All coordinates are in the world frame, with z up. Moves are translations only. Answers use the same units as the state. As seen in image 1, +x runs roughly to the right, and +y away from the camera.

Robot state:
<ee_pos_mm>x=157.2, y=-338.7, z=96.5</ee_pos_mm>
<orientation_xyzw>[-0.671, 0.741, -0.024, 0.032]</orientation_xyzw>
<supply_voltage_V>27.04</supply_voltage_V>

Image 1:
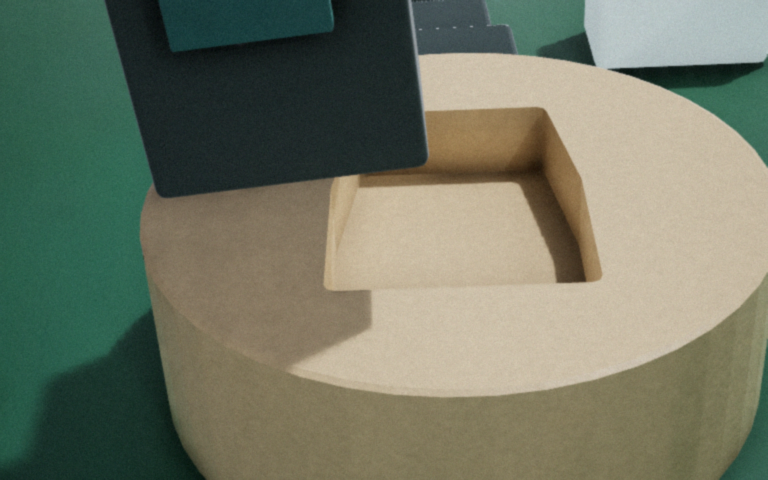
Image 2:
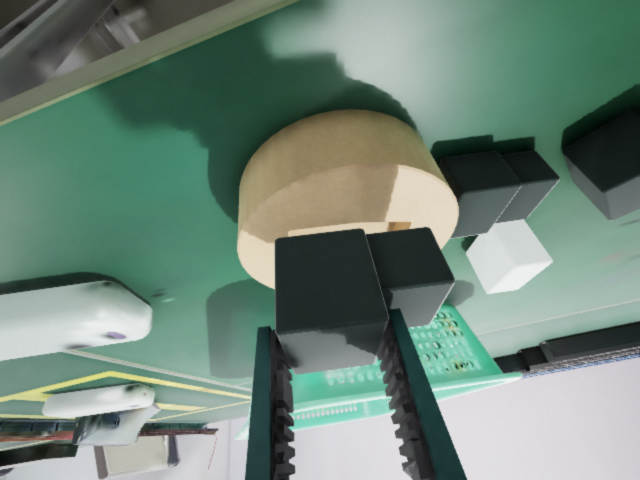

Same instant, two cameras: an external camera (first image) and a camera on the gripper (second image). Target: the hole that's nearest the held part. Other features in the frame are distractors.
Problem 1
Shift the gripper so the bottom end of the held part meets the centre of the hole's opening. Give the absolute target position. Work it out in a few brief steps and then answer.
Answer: Now at x=157.2, y=-338.7, z=96.5
Move by x=29.5, y=1.4, z=-24.8
x: 157.2 + 29.5 = 186.7
y: -338.7 + 1.4 = -337.3
z: 96.5 - 24.8 = 71.7
Answer: x=186.7, y=-337.3, z=71.7
